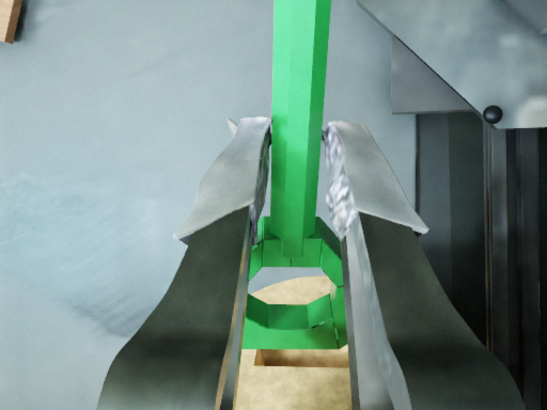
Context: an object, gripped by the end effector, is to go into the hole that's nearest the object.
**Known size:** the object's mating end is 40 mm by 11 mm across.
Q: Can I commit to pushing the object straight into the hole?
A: No. Tilt the object's tail end 9° left, pivoting on its leading end. Turn it 9° clockwise, as seen from its tail end. Shift the object 7.8 mm right and 7.6 mm farther from the camera. Then push it straight in.
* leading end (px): (287, 336)
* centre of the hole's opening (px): (313, 353)
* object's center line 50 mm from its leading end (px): (292, 206)
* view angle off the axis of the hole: 42°
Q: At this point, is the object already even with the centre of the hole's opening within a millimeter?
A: no
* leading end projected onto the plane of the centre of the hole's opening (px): (293, 374)
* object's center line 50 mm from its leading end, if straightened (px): (264, 206)
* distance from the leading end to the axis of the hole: 10.9 mm
